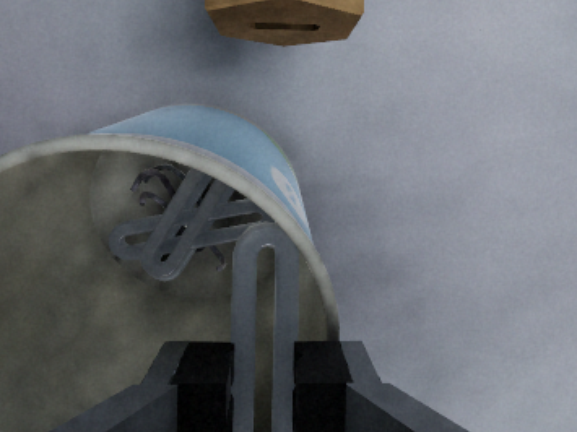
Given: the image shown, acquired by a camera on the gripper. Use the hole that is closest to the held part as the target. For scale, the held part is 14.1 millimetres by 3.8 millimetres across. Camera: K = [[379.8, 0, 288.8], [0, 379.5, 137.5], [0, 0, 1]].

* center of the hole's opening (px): x=284, y=26

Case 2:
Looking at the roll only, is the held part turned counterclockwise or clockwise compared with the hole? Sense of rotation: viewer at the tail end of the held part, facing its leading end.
clockwise

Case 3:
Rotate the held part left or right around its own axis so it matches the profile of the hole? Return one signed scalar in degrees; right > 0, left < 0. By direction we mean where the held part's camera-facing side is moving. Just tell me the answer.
-13
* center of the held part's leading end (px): x=267, y=222
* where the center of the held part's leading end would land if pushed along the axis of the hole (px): x=271, y=27
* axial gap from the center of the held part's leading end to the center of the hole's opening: 41.7 mm

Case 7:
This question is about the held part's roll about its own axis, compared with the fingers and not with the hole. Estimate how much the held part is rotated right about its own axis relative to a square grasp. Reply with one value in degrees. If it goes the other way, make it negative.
11

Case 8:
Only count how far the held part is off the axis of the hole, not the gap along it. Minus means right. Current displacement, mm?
2.6 mm
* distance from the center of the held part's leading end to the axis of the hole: 2.7 mm
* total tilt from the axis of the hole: 1°
